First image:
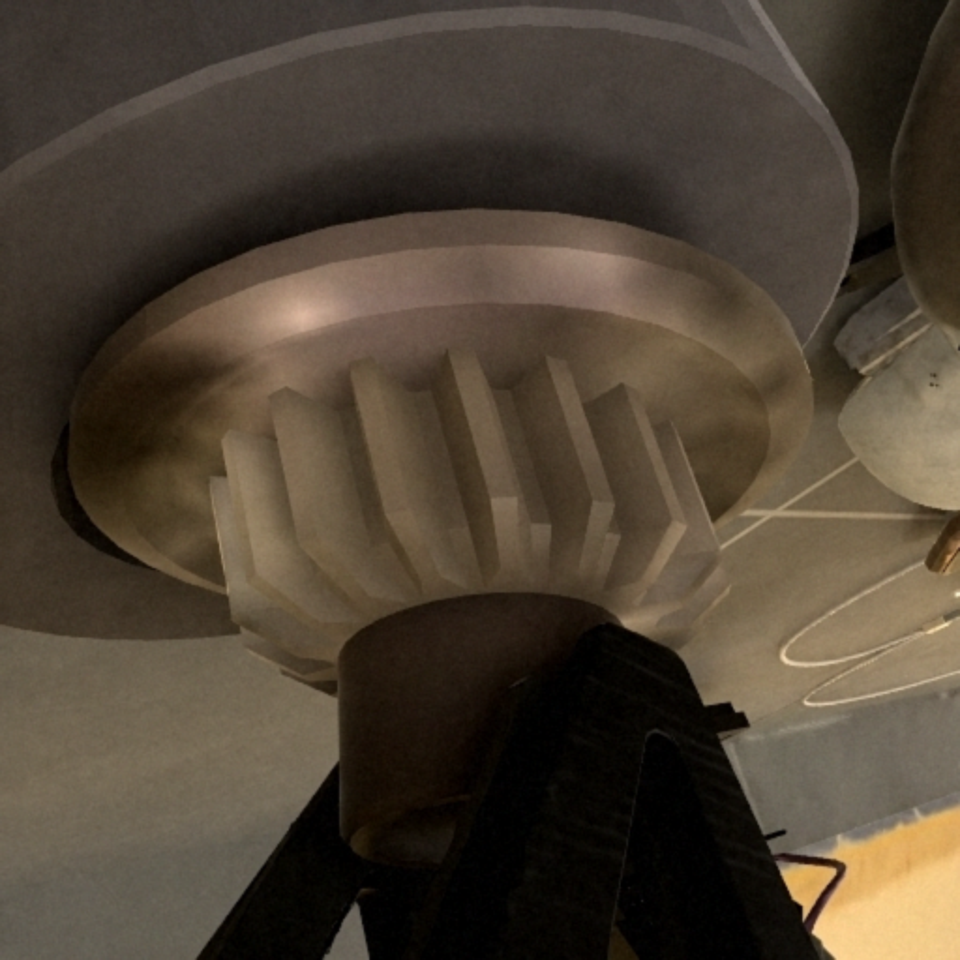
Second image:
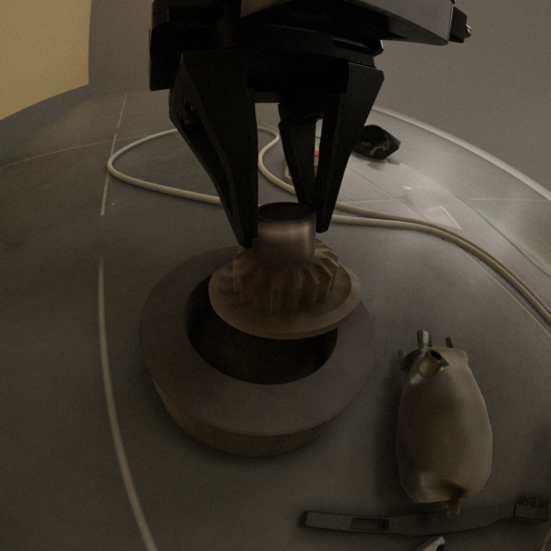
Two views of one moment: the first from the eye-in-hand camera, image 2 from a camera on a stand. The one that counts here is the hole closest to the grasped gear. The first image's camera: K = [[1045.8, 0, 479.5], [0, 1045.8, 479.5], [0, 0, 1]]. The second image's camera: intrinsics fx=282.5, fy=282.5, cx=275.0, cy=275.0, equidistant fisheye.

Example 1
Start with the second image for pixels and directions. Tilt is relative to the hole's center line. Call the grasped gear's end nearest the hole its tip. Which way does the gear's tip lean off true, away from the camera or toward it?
Toward
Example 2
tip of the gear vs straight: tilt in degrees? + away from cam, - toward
-7°
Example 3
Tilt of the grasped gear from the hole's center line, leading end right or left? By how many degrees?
right, 10°
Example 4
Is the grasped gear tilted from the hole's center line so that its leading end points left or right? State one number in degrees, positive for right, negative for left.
10
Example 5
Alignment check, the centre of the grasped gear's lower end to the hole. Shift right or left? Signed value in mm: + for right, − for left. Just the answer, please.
-9.3
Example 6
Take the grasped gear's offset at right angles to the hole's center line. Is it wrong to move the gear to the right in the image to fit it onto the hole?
Yes
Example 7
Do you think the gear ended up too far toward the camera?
No
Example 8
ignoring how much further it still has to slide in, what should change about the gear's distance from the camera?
make it closer
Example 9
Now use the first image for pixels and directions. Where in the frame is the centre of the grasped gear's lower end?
x=446, y=436
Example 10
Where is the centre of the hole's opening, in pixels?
x=391, y=436
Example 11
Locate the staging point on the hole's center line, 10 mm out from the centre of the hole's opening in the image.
x=413, y=501
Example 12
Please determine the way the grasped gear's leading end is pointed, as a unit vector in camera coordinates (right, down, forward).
[-0.11, -0.87, 0.48]
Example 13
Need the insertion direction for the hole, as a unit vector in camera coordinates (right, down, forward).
[-0.32, -0.86, 0.41]
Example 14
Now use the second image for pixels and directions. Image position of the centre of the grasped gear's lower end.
x=283, y=289
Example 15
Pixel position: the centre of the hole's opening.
x=261, y=315
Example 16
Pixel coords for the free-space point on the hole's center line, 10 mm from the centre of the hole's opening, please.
x=263, y=302
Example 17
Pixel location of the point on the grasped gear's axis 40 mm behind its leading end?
x=282, y=220
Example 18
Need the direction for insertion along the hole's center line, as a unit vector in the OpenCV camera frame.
[-0.13, 0.75, 0.65]
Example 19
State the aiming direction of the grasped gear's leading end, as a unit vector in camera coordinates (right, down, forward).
[0.03, 0.84, 0.54]
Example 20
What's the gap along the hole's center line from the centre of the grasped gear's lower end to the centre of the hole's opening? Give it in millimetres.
9.9 mm
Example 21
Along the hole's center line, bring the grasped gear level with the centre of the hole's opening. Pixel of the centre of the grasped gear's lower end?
x=281, y=302
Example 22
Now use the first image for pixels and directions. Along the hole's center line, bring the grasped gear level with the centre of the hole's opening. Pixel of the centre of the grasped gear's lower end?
x=421, y=367
